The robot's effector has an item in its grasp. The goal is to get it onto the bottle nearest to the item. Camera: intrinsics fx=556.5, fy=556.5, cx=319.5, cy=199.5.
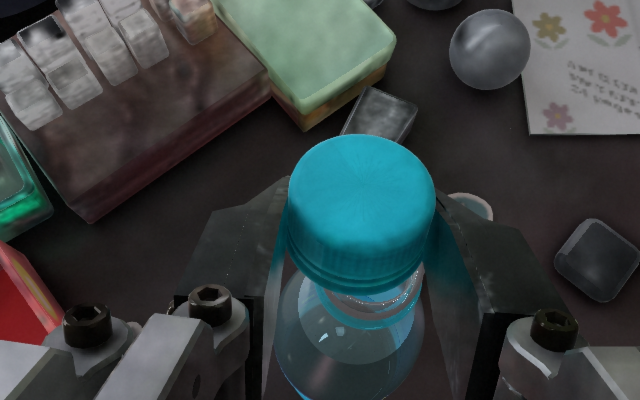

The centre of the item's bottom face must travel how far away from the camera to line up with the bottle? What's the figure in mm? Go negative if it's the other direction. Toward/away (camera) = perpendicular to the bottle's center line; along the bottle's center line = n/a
-1
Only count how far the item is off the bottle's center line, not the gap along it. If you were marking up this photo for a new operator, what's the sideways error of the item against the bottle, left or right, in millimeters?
Left, 6 mm
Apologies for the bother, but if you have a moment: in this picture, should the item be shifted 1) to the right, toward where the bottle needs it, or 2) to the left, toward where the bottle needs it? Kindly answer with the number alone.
1
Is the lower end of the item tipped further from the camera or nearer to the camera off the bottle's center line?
Nearer
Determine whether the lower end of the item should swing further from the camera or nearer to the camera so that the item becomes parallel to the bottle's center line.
Further
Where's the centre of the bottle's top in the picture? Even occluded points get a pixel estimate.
x=373, y=260
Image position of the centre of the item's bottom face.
x=355, y=231
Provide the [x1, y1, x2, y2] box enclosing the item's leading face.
[283, 174, 426, 297]
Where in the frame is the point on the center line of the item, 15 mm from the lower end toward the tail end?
x=362, y=192
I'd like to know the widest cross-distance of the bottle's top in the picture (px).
100 px
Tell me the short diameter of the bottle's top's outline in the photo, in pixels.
94 px
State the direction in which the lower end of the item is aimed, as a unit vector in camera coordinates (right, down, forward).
[-0.04, 0.57, 0.82]
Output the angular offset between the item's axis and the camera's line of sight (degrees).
32.0 deg
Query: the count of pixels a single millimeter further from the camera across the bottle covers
3.9
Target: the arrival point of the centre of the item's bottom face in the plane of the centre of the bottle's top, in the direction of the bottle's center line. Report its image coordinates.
x=351, y=247
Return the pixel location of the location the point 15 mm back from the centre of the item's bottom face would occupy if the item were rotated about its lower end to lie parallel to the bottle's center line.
x=360, y=208
